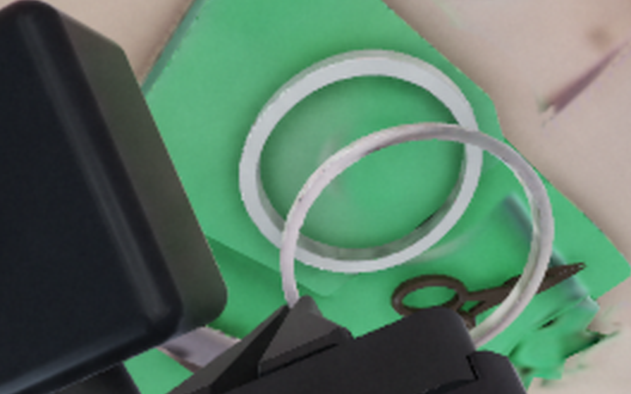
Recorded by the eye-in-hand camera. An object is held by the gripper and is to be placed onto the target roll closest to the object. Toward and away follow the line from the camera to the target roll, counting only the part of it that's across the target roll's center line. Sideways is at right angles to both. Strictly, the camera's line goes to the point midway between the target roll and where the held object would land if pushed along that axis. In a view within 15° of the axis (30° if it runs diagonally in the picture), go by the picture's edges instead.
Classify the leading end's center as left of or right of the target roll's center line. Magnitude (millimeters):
Right, 4.8 mm

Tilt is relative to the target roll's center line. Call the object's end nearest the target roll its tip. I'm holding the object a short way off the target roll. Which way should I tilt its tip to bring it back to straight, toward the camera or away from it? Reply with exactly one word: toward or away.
toward

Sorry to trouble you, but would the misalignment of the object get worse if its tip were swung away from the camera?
Yes

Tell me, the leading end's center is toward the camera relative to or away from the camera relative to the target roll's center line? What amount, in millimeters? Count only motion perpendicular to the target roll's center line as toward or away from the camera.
Away, 9.6 mm

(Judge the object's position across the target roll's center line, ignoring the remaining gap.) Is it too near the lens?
No
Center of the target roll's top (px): [363, 177]
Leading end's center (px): [412, 254]
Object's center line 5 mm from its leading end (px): [415, 262]
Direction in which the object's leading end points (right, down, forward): [-0.05, -0.42, 0.90]
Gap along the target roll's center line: 39.0 mm
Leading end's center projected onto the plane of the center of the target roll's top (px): [384, 192]
